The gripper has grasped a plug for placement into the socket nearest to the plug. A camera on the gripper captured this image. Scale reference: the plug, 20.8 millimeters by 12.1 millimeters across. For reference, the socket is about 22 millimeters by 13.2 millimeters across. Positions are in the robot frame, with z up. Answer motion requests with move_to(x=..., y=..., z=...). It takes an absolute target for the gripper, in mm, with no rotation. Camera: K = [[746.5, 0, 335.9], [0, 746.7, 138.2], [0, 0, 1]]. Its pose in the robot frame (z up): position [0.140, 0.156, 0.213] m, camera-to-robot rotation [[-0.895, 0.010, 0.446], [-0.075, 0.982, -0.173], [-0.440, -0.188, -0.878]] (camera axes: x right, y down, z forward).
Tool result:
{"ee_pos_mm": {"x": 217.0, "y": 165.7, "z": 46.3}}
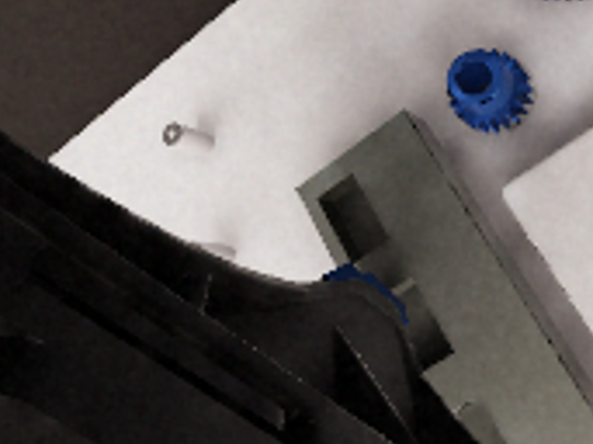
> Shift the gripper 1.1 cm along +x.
move_to(x=228.0, y=165.7, z=46.3)
